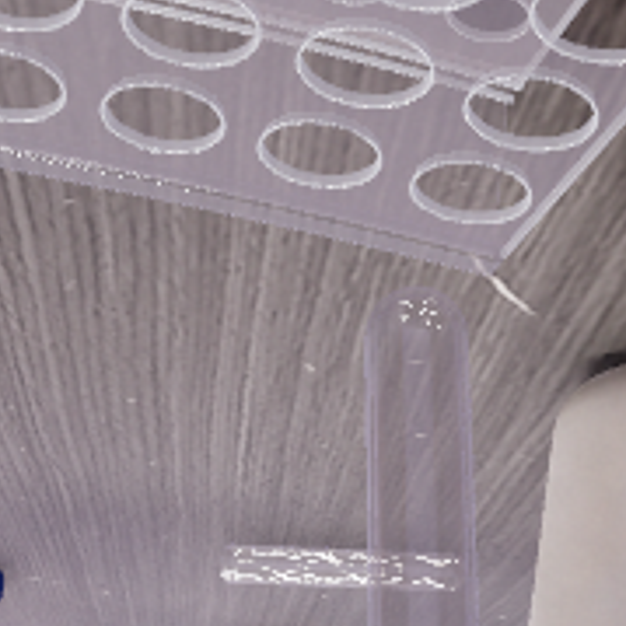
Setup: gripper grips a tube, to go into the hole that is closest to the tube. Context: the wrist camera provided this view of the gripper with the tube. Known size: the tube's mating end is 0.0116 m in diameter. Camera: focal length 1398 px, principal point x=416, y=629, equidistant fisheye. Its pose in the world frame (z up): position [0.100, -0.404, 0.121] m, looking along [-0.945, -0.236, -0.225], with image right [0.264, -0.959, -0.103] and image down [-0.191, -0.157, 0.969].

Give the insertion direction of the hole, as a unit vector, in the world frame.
[0.00, 0.00, -1.00]
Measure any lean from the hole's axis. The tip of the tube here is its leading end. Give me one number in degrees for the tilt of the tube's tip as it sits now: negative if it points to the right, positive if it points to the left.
+7°
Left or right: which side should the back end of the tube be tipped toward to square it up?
Left
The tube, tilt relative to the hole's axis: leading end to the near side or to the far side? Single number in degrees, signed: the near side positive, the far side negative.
4
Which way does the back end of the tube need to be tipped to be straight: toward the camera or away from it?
The back end needs to be tipped toward the camera.
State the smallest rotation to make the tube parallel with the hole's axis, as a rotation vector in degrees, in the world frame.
[-8, 2, 0]
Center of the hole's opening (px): x=470, y=194
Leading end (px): x=415, y=289
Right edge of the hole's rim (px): x=528, y=201
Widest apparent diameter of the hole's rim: 115 px
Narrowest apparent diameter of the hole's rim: 58 px
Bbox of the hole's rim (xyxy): [414, 164, 528, 223]
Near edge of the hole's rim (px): x=474, y=164
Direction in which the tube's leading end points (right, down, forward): [-0.02, -0.99, 0.15]
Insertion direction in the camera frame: [0.10, -0.97, 0.23]
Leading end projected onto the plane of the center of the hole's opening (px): x=427, y=188
